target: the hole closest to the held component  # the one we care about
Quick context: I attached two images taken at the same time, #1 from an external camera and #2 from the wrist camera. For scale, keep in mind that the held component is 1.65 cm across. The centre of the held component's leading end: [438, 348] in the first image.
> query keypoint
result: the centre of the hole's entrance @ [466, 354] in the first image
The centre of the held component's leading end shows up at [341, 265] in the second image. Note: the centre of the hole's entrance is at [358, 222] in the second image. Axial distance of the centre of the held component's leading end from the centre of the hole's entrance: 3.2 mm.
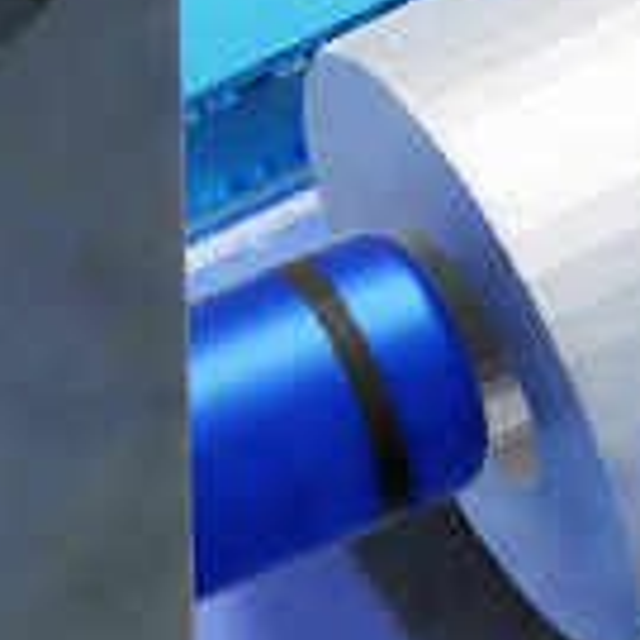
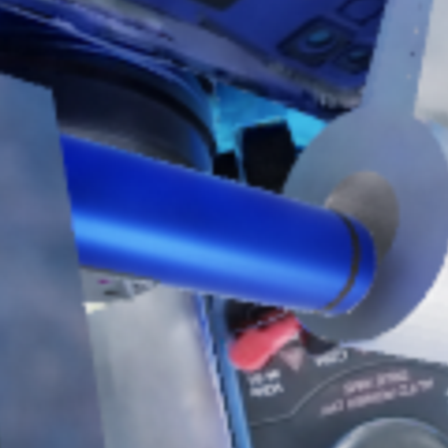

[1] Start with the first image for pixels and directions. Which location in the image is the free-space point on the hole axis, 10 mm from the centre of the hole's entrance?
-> [318, 428]
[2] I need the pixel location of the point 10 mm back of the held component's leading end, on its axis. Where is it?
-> [285, 412]
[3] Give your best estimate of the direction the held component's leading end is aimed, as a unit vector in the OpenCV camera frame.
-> [0.91, -0.37, 0.19]
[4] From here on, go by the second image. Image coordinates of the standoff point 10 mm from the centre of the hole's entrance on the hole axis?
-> [318, 210]
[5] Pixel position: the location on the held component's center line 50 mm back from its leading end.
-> [105, 211]
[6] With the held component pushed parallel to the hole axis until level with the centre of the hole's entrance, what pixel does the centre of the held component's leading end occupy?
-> [353, 269]
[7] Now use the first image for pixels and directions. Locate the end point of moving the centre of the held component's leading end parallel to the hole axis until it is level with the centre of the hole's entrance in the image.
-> [486, 324]
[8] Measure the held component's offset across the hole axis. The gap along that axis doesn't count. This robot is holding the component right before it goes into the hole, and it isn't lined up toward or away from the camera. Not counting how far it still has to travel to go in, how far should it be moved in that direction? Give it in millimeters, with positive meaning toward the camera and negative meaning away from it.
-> -8 mm
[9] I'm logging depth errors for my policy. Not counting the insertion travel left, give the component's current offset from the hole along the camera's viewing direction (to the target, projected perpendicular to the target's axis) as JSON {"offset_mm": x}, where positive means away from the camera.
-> {"offset_mm": -8}
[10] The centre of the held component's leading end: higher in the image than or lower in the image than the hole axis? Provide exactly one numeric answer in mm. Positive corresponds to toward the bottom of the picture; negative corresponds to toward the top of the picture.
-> -1
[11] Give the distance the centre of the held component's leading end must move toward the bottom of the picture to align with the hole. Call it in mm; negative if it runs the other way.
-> 1
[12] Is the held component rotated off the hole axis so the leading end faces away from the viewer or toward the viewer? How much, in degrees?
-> Away, 1.0°
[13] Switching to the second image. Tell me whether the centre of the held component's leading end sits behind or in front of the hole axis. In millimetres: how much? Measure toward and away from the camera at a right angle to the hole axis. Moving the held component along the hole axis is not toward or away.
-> In front, 2 mm
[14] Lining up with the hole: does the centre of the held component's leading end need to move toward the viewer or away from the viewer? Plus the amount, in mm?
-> Away, 2 mm
